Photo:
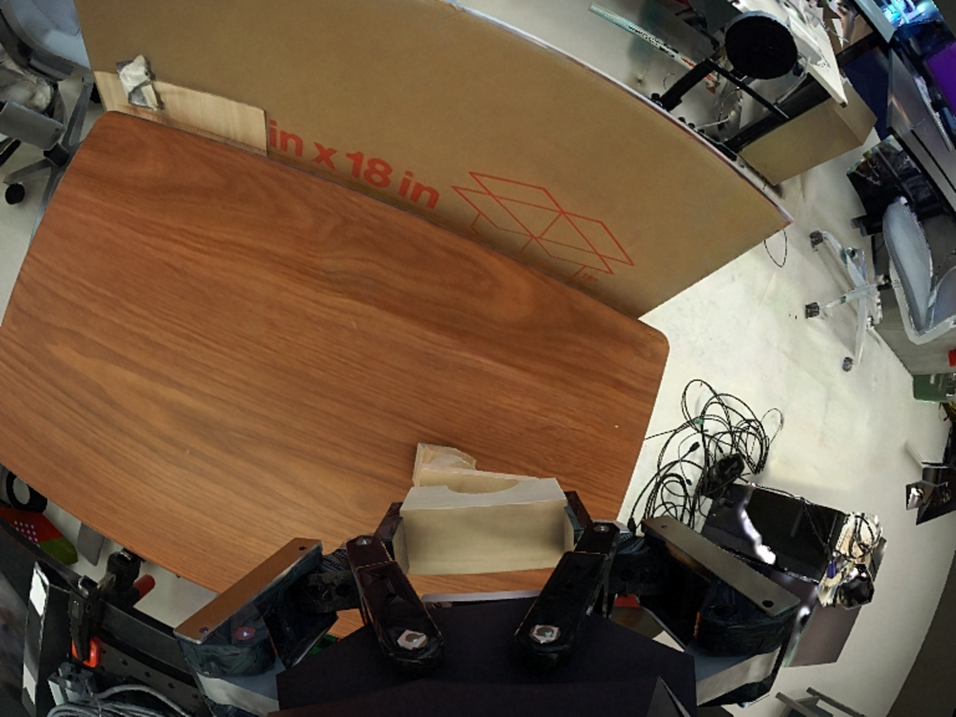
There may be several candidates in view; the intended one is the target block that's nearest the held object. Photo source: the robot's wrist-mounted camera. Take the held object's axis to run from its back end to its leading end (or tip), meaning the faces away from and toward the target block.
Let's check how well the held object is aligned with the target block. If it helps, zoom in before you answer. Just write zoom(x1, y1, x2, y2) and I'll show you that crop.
zoom(340, 330, 610, 600)
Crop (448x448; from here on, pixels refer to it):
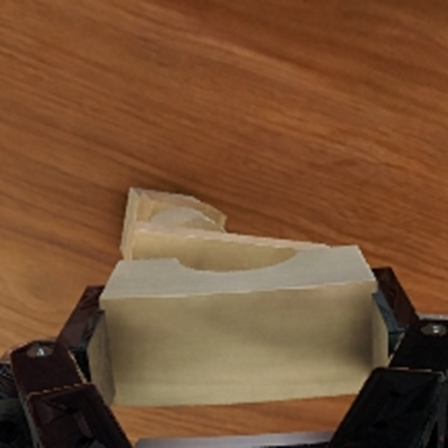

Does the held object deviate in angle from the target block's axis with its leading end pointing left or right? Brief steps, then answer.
Leading end at (241, 304)
20 mm back along its center line: (241, 335)
If it were straight, that would be at (264, 327)
The difference has a component of 22.0 px left
At about 4.16 px/mm, that's 22.0 / 4.16 = 5.3 mm
Its back end leans asin(5.3 / 20) = 15° that way, so its leading end points right
Answer: right

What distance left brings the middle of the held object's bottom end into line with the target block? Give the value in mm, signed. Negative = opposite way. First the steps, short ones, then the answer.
Leading end at (241, 304), target block at (235, 292)
Gap along the axis ≈ 11.6 mm
Pushed straight on, it lands at (229, 293)
Its miss has a component of 6.1 px left
Scale that way ≈ 3.55 px/mm
Offset = 6.1 / 3.55 = 1.7 mm
Answer: -1.7

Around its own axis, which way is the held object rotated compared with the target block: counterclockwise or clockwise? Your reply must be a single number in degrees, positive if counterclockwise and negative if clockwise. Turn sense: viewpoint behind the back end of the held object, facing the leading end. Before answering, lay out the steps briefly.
Across its leading end, its midline runs from (123, 310) to (359, 294)
Matched to the target block, that would run from (124, 283) to (356, 321)
So it's rolled about 14° counterclockwise
Answer: 14

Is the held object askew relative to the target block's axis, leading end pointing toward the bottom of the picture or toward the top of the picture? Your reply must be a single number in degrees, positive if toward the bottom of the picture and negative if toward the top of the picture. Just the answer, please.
-5

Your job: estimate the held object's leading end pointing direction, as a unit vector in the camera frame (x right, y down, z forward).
[0.01, -0.02, 1.00]

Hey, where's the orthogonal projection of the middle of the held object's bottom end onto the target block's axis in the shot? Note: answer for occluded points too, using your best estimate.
(247, 304)
